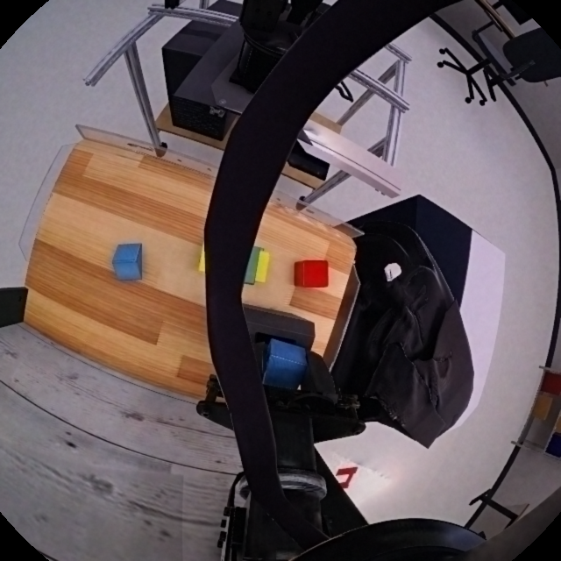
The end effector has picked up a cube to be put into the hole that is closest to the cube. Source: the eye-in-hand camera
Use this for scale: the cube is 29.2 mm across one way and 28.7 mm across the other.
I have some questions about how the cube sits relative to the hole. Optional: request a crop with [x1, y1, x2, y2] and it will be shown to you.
[200, 300, 330, 430]
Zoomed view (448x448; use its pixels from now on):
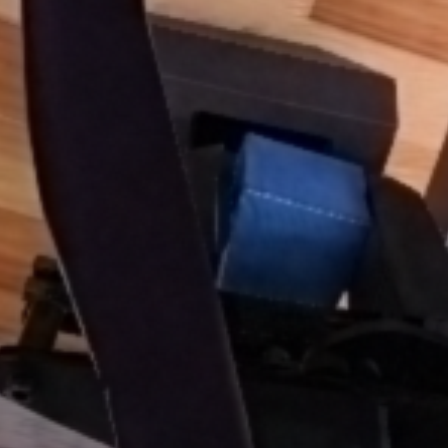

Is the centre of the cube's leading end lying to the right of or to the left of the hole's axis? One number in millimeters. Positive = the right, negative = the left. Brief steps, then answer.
Leading end at (285,198), hole at (250,180)
Gap along the axis ≈ 8.0 mm
Pushed straight in, it lands at (288,180)
Its miss has a component of 36.7 px to the right
Scale that way ≈ 4.02 px/mm
Offset = 36.7 / 4.02 = 9.1 mm
Final answer: +9.1

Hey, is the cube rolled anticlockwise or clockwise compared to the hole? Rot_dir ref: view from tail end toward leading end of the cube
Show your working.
Across its leading end, its midline runs from (227,180) to (341,214)
Matched to the hole, that would run from (225,187) to (344,208)
So it's rolled about 8° clockwise
Final answer: Clockwise

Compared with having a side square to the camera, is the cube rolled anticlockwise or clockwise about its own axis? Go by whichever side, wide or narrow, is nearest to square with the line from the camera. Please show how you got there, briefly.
Across its leading end, its midline runs from (227,180) to (341,214)
Square to the camera, that would run from (224,200) to (345,195)
So it's rolled about 22° clockwise
Final answer: Clockwise

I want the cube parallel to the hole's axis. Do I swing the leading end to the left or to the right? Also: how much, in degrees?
Right, 4°

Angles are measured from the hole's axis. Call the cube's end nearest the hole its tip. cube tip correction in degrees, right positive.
4

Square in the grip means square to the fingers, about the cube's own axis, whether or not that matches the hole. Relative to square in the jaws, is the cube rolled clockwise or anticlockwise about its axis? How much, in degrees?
Clockwise, 9°

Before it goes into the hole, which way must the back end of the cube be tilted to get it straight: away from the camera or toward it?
The back end must be tilted 9° away from the camera.

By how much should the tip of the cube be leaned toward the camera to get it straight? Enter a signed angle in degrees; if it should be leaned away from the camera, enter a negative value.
9°

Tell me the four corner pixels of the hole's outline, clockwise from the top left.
(193,108), (334,139), (303,245), (173,216)

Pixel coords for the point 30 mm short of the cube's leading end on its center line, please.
(288,261)

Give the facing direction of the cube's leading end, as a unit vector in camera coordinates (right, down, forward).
[-0.01, -0.16, 0.99]
